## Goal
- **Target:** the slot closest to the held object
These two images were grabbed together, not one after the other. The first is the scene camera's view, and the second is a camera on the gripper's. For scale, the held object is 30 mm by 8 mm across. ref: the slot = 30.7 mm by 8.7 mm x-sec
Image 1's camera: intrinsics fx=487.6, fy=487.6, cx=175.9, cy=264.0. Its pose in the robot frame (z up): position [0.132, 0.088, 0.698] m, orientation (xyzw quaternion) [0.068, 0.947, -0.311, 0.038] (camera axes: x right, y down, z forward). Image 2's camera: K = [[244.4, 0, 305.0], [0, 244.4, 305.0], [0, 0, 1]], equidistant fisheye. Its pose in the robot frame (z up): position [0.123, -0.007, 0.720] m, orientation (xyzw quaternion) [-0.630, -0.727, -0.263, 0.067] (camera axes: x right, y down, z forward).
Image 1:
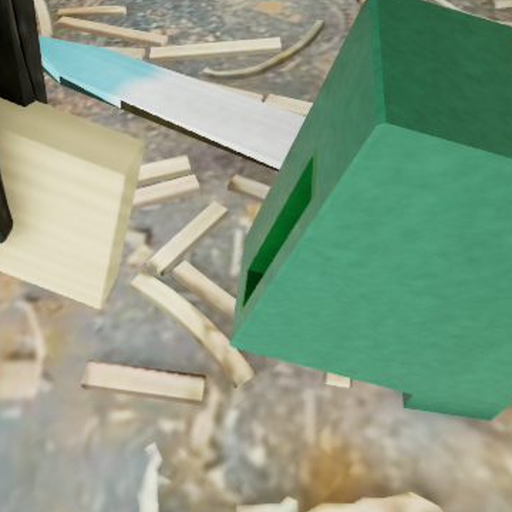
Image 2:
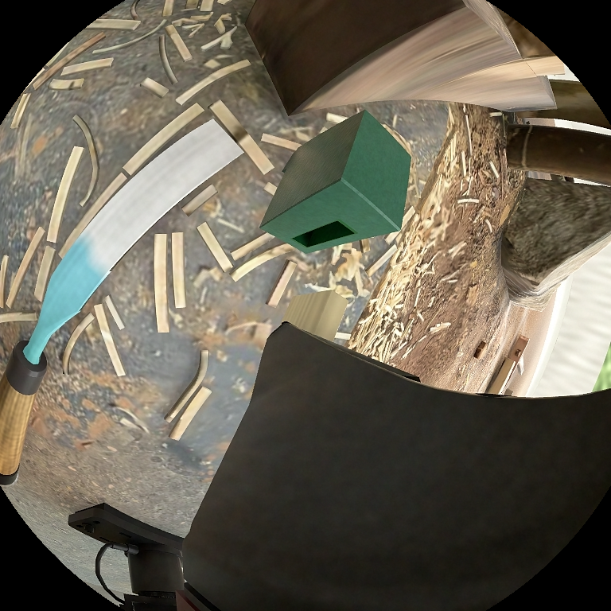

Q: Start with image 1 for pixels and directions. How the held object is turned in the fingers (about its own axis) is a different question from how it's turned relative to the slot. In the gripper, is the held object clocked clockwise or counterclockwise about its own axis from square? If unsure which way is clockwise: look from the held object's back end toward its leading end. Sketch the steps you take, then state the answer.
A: Across its leading end, its midline runs from [110, 254] to [129, 218]
Square in the fingers, that would run from [110, 256] to [130, 216]
So it's rolled about 7° counterclockwise
Answer: counterclockwise
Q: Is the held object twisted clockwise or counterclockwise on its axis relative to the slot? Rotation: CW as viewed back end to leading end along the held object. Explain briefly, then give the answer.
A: Across its leading end, its midline runs from [110, 254] to [129, 218]
Matched to the slot, that would run from [110, 256] to [130, 216]
So it's rolled about 6° counterclockwise
Answer: counterclockwise
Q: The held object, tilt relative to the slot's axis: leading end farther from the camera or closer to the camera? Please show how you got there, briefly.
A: Leading end at [120, 236]
10 mm back along its center line: [58, 212]
If it were straight, that would be at [55, 218]
The difference has a component of 0.9 px farther from the camera
At about 1.51 px/mm, that's 0.9 / 1.51 = 0.6 mm
Its back end leans asin(0.6 / 10) = 3° that way, so its leading end points closer to the camera
Answer: closer
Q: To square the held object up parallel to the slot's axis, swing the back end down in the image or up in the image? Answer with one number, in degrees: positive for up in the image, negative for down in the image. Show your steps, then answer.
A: Leading end at [120, 236]
10 mm back along its center line: [58, 212]
If it were straight, that would be at [55, 218]
The difference has a component of 6.7 px up in the image
At about 6.69 px/mm, that's 6.7 / 6.69 = 1.0 mm
Its back end leans asin(1.0 / 10) = 6° that way, so its leading end points down in the image
Answer: -6
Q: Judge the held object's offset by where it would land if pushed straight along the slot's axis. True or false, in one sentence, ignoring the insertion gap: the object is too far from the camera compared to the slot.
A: False, it is not too far from the camera.
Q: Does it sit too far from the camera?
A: No.
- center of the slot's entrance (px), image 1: [273, 241]
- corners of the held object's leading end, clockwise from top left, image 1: [146, 141], [117, 276], [100, 310], [125, 177]
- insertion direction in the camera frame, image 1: [0.97, 0.26, 0.04]
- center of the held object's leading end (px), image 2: [317, 297]
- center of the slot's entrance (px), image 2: [320, 235]
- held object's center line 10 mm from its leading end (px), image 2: [307, 321]
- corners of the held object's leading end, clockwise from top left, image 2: [292, 295], [331, 289], [349, 300], [307, 304]
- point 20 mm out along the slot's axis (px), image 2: [304, 282]
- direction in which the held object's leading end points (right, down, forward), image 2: [0.39, -0.89, 0.24]
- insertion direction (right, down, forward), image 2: [0.31, -0.94, 0.17]
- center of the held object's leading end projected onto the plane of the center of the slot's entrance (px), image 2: [334, 244]
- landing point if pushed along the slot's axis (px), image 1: [270, 276]
